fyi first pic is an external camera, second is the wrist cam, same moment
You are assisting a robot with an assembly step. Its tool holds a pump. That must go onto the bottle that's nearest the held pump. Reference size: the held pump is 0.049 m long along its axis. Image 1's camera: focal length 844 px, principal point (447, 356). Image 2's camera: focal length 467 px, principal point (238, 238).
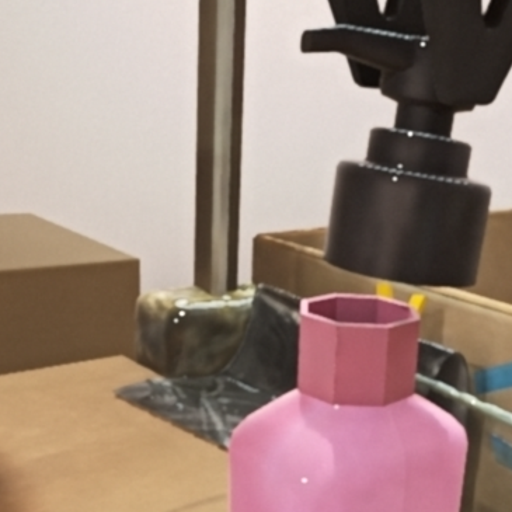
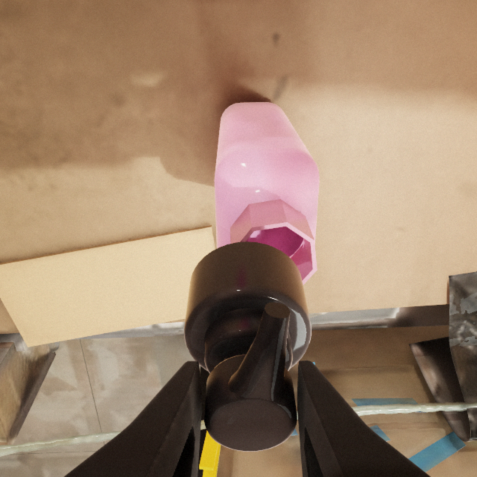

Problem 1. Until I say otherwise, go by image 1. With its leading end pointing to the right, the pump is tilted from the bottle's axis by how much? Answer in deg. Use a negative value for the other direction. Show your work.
Leading end at (400, 269)
30 mm back along its center line: (421, 135)
If it were straight, that would be at (410, 134)
The difference has a component of 11.1 px to the right
At about 4.58 px/mm, that's 11.1 / 4.58 = 2.4 mm
Its tail end leans asin(2.4 / 30) = 5° that way, so its leading end points to the left
So: -5
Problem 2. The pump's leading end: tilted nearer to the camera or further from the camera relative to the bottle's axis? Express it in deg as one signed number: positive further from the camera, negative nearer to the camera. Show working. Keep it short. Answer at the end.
If it were straight, the pump would be seen about 78° from end-on
It's seen about 81° from end-on
Its tail end leans 81 - 78 = 3° further from the camera, so its leading end points nearer to the camera
So: -3
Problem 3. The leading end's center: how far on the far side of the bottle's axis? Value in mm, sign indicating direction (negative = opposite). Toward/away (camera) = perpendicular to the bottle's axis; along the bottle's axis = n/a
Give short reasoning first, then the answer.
Image 1: leading end at (400, 269), bottle at (360, 309)
Image 2: leading end at (246, 288), bottle at (274, 261)
Let g be the gap along the axis, d the offset away from image 1's camera, and s the offset to the right in image 1
s ≈ 8.7 mm
In image 1 it looks 9.8 mm out along the axis: 0.97 g + 0.26 d - 0.01 s = 9.8
In image 2 it looks -10.3 mm across the axis (right is positive): 0.62 d - 0.79 s = -10.3
Solving: g = 11.7 mm, d = -5.5 mm
So: -5.5
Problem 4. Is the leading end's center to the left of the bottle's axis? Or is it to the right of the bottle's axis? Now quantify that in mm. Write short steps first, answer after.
Leading end at (400, 269), bottle at (360, 309)
Gap along the axis ≈ 11.7 mm
Pushed straight on, it lands at (396, 318)
Its miss has a component of 36.9 px to the right
Scale that way ≈ 4.27 px/mm
Offset = 36.9 / 4.27 = 8.6 mm
So: right, 8.6 mm
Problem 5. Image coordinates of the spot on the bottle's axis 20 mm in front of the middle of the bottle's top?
(365, 226)
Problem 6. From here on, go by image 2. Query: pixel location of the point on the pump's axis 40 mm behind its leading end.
(249, 393)
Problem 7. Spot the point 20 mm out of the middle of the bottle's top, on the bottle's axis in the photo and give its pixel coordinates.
(280, 295)
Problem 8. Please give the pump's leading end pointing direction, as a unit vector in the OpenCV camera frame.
[-0.01, -0.54, 0.84]
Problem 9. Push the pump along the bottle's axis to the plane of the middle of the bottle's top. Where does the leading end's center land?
(244, 269)
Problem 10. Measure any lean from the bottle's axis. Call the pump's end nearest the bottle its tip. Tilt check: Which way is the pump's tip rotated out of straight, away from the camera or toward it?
The tip is rotated 5° toward the camera.
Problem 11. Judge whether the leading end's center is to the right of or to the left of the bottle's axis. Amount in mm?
left, 10.2 mm
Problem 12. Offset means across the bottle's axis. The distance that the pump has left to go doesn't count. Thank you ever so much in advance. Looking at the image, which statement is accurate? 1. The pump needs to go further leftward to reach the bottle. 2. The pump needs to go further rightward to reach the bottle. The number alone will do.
2
